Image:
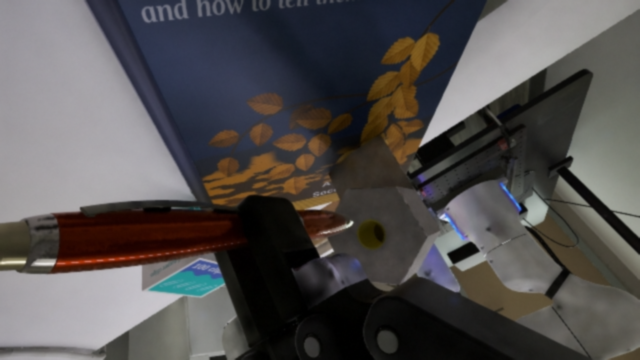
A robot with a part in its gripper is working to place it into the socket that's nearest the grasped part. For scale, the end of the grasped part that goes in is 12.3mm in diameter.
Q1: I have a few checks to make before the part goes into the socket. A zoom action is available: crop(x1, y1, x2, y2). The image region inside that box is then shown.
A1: crop(300, 170, 400, 270)
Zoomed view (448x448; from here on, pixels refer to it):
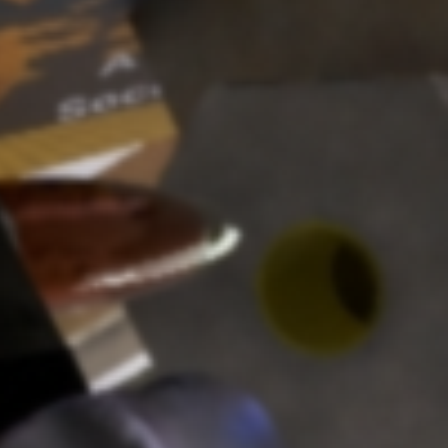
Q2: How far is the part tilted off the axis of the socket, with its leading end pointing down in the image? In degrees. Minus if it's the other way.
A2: 1
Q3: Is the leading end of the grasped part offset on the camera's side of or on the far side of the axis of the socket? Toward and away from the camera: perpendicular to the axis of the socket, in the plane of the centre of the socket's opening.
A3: Far side
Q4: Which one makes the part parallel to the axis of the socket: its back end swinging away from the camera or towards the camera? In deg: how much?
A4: 0°
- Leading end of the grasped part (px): x=226, y=233
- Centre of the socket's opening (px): x=318, y=288
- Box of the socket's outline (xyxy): [263, 228, 376, 349]
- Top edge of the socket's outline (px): x=307, y=228
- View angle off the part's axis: 25°
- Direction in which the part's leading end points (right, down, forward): [0.52, 0.09, 0.85]
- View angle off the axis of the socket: 22°
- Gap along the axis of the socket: 14.6 mm
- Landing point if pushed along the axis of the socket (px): x=273, y=227
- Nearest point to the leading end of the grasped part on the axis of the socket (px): x=274, y=299
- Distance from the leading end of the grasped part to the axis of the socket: 9.8 mm
